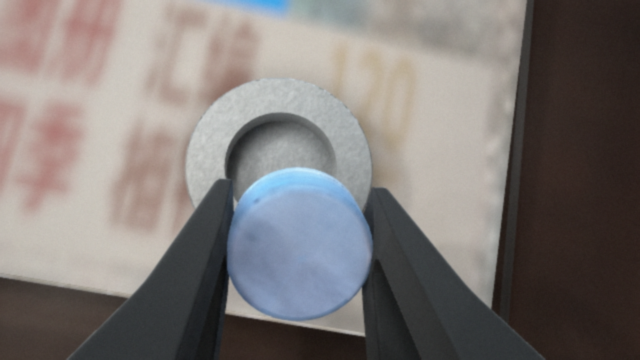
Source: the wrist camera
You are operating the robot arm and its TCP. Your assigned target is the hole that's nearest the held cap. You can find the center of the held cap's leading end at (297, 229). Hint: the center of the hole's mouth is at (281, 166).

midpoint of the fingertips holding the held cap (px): (301, 200)
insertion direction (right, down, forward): [-0.14, 0.16, 0.98]
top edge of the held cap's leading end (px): (299, 166)
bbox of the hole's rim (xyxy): [224, 112, 336, 222]
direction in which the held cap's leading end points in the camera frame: [-0.10, -0.26, 0.96]

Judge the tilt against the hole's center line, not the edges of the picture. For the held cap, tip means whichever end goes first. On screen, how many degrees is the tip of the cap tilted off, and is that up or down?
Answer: 24°, up

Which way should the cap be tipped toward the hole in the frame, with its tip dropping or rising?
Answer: dropping

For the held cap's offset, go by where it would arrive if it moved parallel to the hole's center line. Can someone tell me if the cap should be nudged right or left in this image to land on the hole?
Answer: It should be nudged left.

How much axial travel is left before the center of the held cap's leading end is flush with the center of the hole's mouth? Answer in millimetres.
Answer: Unclear from nearly end-on: roughly 21 to 35 mm. A side view would settle it.

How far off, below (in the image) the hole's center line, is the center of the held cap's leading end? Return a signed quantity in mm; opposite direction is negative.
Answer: 21.5
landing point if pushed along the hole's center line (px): (288, 234)
